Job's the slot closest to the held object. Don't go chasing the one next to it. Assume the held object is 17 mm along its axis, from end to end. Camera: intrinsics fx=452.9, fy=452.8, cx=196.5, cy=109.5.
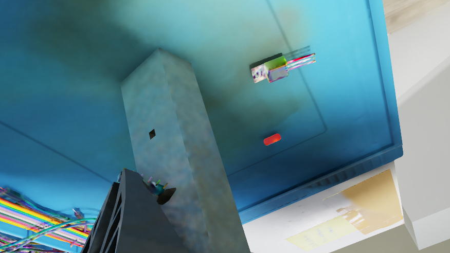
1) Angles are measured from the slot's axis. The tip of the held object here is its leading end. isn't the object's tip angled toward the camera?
yes
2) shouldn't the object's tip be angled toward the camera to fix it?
no
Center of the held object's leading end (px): (164, 190)
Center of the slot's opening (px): (166, 195)
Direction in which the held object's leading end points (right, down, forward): [0.80, 0.39, 0.46]
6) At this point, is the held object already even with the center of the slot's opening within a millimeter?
Yes
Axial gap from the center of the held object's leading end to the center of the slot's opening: 0.6 mm
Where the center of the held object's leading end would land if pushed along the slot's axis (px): (165, 191)
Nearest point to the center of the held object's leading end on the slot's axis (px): (164, 195)
